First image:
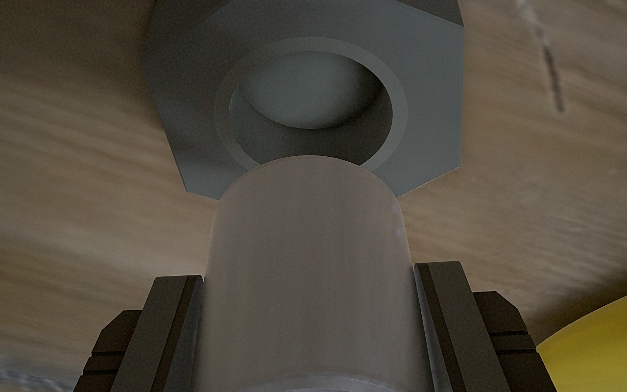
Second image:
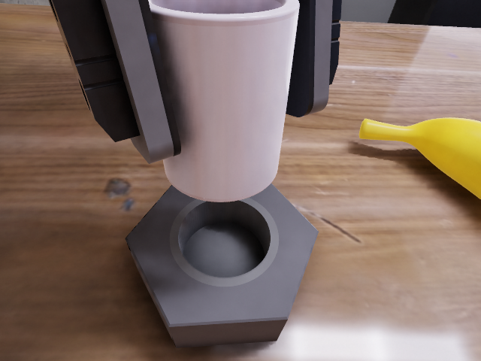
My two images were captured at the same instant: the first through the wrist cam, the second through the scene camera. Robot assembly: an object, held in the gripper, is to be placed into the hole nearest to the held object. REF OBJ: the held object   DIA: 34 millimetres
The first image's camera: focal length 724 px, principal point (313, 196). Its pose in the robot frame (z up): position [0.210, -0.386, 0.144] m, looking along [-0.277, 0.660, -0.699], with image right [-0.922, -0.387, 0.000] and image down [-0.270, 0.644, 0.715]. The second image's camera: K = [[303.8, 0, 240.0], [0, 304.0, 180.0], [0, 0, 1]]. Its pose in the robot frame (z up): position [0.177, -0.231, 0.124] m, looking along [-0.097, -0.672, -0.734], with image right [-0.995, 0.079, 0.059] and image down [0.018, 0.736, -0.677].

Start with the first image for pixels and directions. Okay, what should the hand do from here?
Swing the object's tail end 7 deg further from the camera, pivoting on its leading end. Move the object 0.003 m further from the camera. Then push it straight in.
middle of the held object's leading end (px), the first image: (308, 231)
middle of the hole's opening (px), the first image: (310, 119)
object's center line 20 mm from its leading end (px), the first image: (310, 317)
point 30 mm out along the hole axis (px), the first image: (310, 223)
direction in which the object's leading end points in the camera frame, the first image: [-0.02, -0.63, 0.78]
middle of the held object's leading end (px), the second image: (221, 163)
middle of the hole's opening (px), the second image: (224, 234)
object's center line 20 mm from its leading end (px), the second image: (220, 102)
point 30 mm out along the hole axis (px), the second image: (227, 180)
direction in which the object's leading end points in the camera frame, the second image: [-0.02, 0.76, 0.65]
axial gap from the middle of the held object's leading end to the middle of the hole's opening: 0.035 m
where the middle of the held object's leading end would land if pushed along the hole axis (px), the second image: (220, 227)
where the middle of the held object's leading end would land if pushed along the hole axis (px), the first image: (308, 107)
